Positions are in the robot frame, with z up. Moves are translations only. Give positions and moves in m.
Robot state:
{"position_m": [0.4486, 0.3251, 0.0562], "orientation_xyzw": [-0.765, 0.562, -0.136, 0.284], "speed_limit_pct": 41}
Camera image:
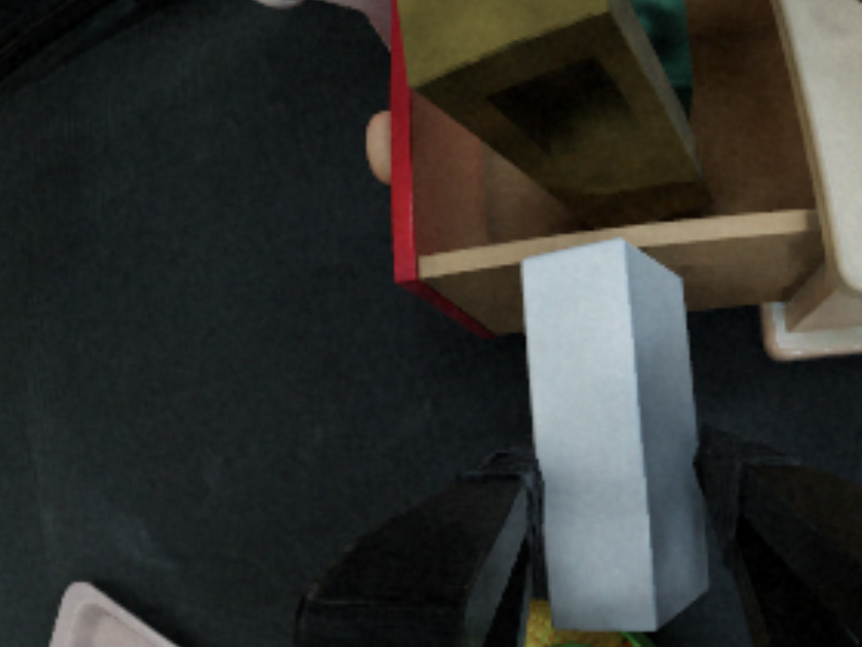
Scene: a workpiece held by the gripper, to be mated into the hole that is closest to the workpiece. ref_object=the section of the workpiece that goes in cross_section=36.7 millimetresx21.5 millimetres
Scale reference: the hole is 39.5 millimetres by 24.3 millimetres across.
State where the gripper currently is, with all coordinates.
[0.4486, 0.3251, 0.0562]
